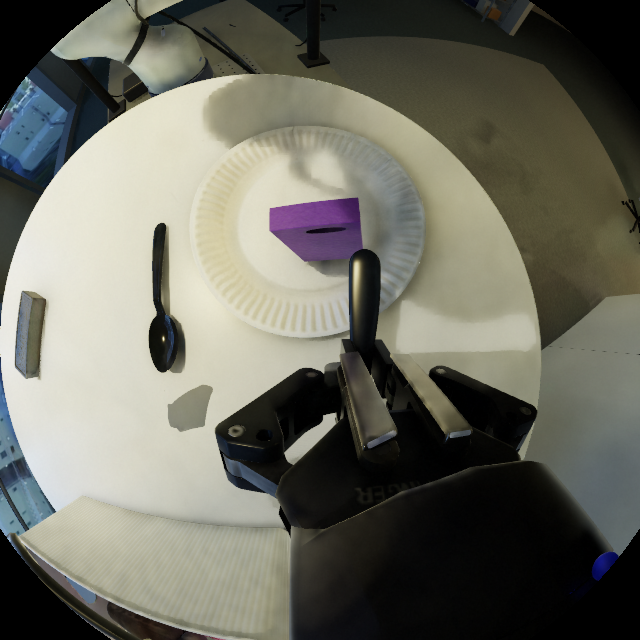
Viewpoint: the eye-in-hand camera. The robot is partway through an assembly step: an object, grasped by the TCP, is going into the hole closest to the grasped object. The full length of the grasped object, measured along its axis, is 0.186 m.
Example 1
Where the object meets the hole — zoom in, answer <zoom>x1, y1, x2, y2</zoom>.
<zoom>260, 190, 460, 390</zoom>
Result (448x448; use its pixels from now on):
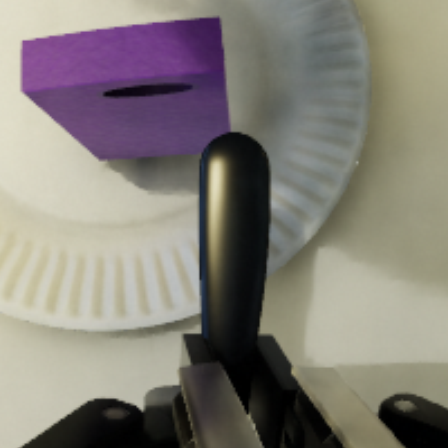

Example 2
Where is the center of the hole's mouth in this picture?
(147, 90)

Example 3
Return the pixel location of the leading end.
(234, 132)

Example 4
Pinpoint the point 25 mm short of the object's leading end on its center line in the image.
(233, 219)

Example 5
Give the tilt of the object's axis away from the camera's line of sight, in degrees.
75

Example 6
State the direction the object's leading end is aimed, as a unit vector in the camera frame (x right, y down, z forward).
[0.03, -1.00, -0.01]

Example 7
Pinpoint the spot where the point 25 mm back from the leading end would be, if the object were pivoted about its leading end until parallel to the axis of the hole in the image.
(239, 219)

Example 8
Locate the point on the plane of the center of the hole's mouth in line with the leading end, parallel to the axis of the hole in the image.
(231, 96)

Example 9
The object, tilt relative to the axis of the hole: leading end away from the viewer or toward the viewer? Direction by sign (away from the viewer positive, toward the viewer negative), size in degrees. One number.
-1

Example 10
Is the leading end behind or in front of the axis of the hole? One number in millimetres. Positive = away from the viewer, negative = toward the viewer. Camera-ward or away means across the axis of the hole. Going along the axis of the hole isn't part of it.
9

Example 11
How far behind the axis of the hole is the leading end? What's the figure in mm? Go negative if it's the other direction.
9

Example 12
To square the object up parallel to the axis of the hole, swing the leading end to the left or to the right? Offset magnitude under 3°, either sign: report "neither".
Left

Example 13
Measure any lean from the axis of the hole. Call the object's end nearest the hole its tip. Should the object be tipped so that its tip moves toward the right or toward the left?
Its tip should move toward the left.
